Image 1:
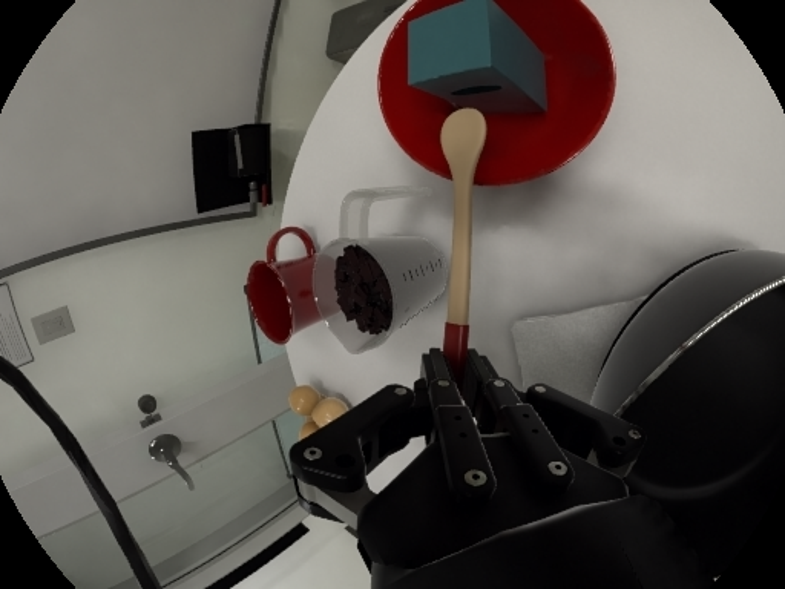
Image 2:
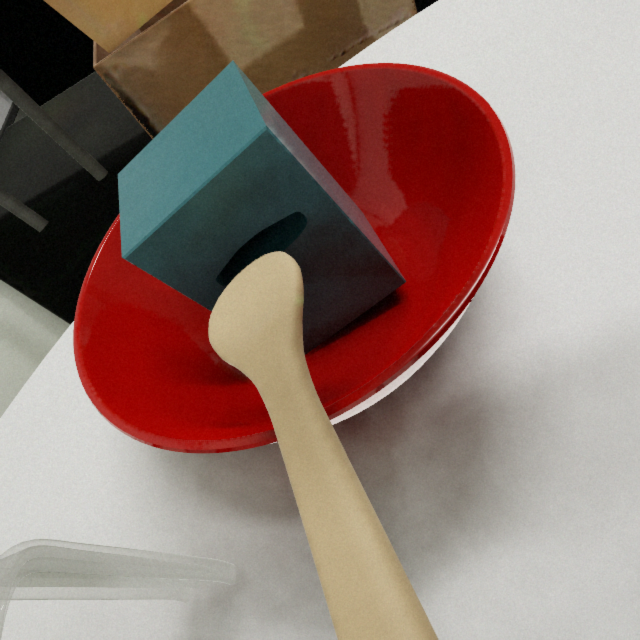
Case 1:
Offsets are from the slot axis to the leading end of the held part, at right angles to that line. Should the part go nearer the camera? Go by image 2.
No

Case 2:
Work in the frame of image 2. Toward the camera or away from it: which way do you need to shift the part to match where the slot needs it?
Away

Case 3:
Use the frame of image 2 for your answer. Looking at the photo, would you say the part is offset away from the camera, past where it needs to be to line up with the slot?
No

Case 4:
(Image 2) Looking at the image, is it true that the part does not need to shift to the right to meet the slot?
No

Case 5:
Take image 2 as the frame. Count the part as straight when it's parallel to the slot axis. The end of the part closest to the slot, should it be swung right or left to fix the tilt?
It should be swung right.

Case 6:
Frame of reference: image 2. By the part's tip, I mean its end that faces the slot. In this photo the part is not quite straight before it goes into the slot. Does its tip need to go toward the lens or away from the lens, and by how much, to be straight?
Toward the lens, 12.4°

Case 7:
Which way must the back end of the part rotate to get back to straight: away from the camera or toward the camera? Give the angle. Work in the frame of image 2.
Away from the camera, 12.4°

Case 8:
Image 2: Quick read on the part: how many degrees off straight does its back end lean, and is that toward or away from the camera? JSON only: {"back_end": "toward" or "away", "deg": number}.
{"back_end": "toward", "deg": 12.4}
